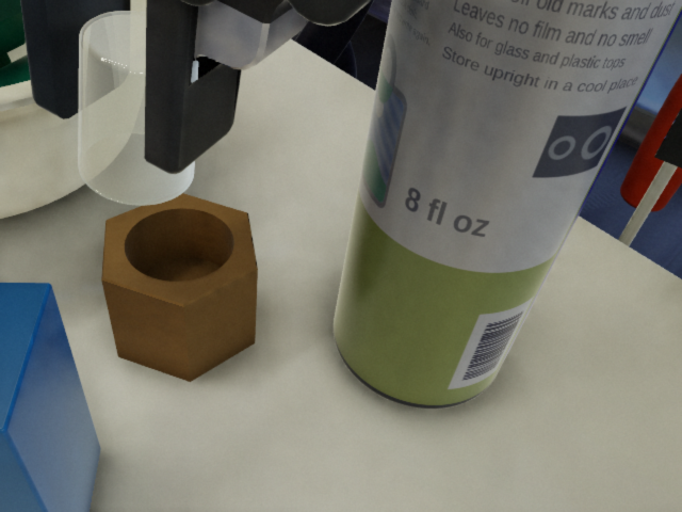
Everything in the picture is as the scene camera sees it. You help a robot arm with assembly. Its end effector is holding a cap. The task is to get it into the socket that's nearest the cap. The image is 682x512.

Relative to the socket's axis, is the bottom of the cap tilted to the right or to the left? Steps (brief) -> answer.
Bottom at x=137, y=166
30 mm back along its center line: x=141, y=46
If it were straight, that would be at x=120, y=37
The difference has a component of 20.3 px to the right
At about 5.56 px/mm, that's 20.3 / 5.56 = 3.7 mm
Its top leans asin(3.7 / 30) = 7° that way, so its bottom points to the left
Answer: Left
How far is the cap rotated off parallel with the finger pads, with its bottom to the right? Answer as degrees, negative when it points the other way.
0
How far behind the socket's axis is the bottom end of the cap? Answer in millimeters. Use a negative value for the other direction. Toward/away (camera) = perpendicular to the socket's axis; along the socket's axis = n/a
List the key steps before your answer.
Bottom at x=137, y=166, socket at x=180, y=242
Gap along the axis ≈ 27.0 mm
Pushed straight in, it lands at x=149, y=253
Its miss has a component of 8.2 px toward the viewer
Scale that way ≈ 2.67 px/mm
Offset = 8.2 / 2.67 = 3.1 mm
Answer: -3.1
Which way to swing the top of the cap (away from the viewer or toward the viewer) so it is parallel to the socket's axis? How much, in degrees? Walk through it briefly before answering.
If it were straight, the cap would be seen about 54° from end-on
It's seen about 49° from end-on
Its top leans 54 - 49 = 5° toward the viewer, so its bottom points away from the viewer
Answer: Away, 5 degrees
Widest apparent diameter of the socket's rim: 110 px
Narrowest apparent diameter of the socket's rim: 72 px
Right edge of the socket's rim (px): x=233, y=237
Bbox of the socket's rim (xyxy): [124, 208, 233, 281]
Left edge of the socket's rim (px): x=124, y=248
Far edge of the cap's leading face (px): x=135, y=131
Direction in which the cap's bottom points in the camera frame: [-0.26, 0.65, 0.71]
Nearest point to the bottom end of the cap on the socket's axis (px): x=173, y=156
